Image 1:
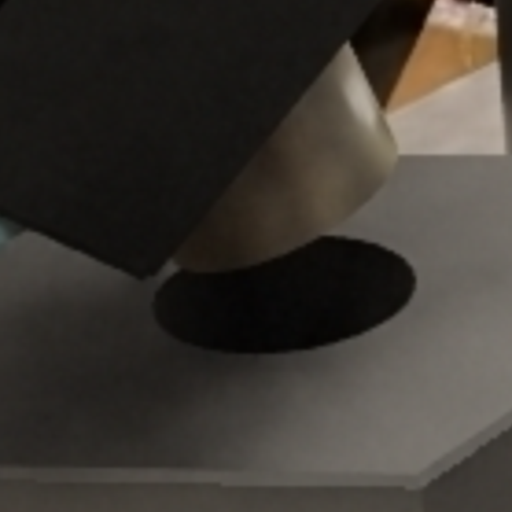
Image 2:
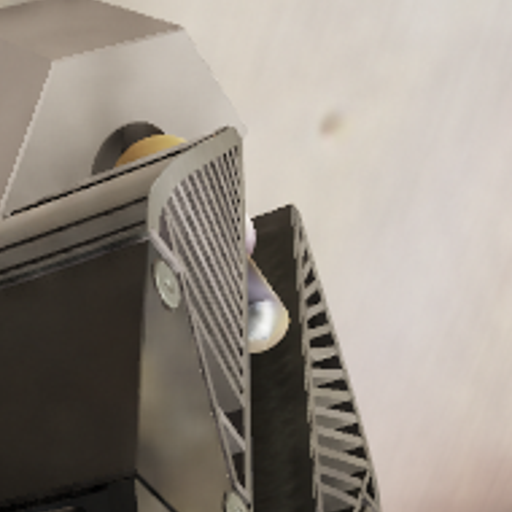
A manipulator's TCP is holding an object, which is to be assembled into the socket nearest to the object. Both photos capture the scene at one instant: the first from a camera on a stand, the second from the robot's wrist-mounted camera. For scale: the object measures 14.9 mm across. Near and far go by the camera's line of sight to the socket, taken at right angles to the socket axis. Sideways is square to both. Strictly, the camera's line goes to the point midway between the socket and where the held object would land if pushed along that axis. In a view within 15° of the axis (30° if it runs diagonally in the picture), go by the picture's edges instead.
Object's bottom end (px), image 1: (281, 195)
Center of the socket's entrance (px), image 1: (284, 291)
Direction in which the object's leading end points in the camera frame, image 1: [0.37, 0.81, 0.46]
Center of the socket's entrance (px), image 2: (132, 169)
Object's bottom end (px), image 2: (157, 177)
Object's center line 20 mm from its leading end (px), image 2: (201, 242)
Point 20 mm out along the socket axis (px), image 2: (210, 206)
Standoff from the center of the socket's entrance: 6.2 mm
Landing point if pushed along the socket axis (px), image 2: (134, 166)
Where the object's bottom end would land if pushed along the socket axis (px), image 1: (292, 289)

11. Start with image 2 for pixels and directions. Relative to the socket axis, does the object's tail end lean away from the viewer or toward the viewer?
Toward

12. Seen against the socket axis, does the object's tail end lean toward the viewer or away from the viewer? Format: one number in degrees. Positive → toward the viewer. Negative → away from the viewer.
10

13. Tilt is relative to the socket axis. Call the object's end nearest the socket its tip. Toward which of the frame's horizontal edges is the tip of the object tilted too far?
Toward the top edge

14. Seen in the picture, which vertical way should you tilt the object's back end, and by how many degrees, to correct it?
Up, 16°

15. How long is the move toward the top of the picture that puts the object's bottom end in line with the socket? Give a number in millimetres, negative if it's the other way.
-0.5
